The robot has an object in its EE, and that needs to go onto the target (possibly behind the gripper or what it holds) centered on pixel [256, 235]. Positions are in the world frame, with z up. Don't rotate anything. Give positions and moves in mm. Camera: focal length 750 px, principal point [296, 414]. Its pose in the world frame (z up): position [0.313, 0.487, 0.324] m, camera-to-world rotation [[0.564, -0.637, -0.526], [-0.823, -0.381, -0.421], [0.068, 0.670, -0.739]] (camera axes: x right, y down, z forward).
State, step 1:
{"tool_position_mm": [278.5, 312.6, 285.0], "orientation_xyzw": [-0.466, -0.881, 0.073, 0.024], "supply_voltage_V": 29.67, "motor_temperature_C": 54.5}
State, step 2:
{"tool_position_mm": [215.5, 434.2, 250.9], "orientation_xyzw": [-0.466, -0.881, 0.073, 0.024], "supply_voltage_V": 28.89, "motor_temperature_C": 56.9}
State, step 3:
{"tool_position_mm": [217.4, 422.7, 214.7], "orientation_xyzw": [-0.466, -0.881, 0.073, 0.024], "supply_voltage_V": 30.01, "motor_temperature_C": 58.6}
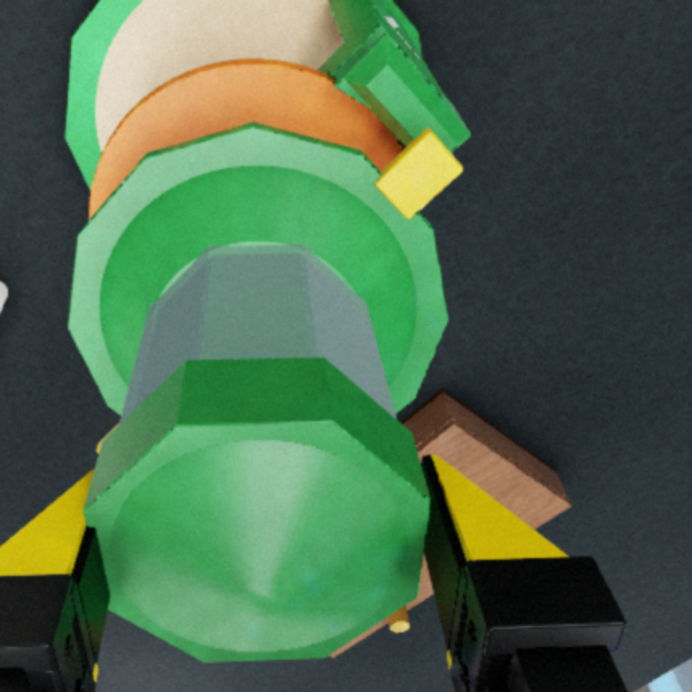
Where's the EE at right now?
[217.4, 422.7, 214.7]
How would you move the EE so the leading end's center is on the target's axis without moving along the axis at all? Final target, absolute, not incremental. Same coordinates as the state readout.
[218.7, 423.1, 214.7]
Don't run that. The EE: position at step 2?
[215.5, 434.2, 250.9]
